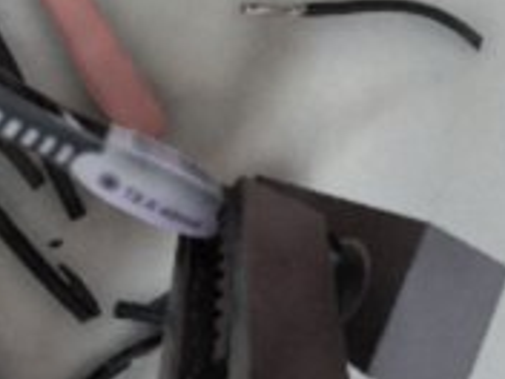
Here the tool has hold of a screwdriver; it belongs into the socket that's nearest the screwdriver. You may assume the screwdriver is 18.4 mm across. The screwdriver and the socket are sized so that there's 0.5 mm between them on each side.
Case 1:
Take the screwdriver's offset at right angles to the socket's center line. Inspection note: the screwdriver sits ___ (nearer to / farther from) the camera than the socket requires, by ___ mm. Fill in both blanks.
Farther from, 1.7 mm
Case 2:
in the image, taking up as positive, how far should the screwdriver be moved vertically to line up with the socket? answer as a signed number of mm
-1.8 mm
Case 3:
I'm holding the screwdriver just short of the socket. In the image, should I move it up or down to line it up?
down
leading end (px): (319, 265)
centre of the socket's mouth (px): (336, 281)
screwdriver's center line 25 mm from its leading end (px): (237, 224)
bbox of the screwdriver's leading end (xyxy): [295, 231, 345, 301]
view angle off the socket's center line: 52°
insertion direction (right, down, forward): [0.78, 0.44, 0.44]
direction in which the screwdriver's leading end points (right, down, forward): [0.78, 0.46, 0.42]
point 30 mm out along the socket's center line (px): (238, 236)
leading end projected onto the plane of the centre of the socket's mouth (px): (335, 272)
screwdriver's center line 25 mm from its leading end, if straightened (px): (237, 227)
